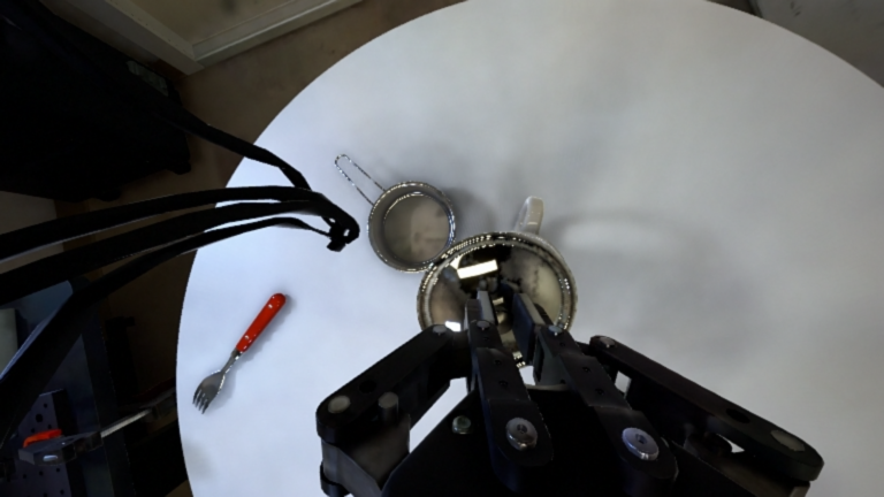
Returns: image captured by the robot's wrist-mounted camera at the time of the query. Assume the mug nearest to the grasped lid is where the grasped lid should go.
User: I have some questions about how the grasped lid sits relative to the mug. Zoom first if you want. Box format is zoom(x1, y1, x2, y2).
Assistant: zoom(320, 130, 610, 420)
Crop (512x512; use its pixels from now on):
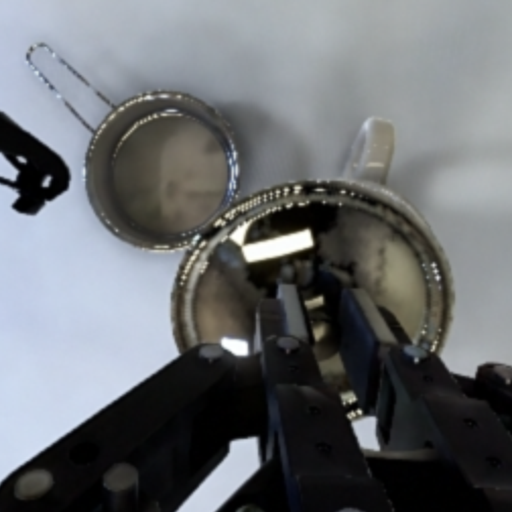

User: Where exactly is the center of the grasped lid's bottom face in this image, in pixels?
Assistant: (309, 311)

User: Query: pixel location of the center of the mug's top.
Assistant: (345, 269)

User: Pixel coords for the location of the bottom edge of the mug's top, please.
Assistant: (346, 362)

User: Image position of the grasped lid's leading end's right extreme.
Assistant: (431, 308)

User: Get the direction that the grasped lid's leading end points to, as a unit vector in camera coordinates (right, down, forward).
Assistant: [0.03, -0.32, 0.95]

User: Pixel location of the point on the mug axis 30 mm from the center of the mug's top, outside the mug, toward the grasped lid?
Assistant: (354, 277)

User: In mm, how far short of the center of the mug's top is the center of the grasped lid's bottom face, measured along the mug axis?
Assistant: Hard to tell when looking along the axis: about 39 to 63 mm. A side view would settle it.

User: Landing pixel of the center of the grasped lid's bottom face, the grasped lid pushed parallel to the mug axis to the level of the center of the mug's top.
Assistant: (303, 291)

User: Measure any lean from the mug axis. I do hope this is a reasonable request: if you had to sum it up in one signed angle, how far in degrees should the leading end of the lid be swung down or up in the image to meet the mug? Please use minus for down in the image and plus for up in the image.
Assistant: -20°

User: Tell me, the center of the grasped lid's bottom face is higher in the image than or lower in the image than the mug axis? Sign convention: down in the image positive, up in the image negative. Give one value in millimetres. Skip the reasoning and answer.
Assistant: 10.3

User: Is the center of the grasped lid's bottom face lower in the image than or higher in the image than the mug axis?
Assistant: Lower
